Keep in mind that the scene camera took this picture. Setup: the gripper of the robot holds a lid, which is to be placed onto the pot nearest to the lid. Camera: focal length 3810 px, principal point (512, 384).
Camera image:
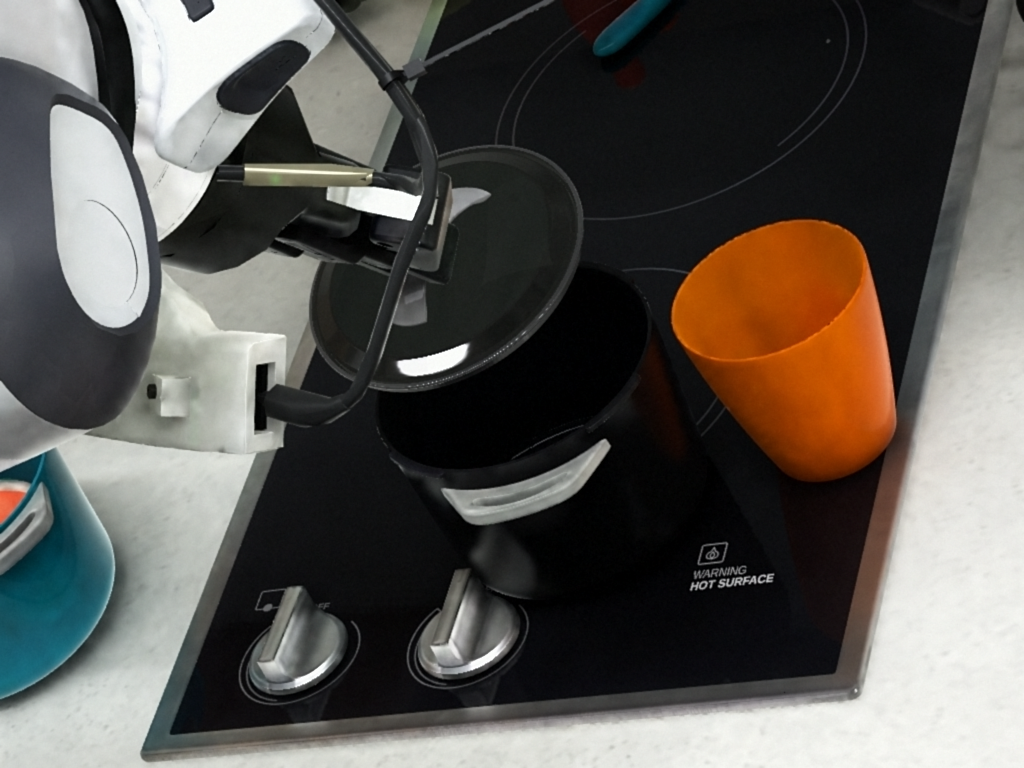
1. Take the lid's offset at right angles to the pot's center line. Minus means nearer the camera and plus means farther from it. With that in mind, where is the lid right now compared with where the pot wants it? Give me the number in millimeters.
-4.0 mm
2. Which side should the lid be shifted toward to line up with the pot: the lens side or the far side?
the far side
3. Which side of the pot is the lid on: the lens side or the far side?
the lens side
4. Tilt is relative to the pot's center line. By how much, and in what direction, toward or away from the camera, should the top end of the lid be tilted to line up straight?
8.0° away from the camera
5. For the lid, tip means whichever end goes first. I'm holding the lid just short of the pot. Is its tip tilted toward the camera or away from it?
Away from the camera.
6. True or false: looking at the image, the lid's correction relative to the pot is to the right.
True
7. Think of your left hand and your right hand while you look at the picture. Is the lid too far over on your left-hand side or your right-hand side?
It's too far over on the left-hand side.
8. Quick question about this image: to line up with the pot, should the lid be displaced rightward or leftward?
It should be displaced rightward.
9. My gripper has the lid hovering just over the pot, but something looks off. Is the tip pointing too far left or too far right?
Too far right.
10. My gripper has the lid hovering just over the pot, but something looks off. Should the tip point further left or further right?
Further left.
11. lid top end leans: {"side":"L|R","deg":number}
{"side":"L","deg":6.1}
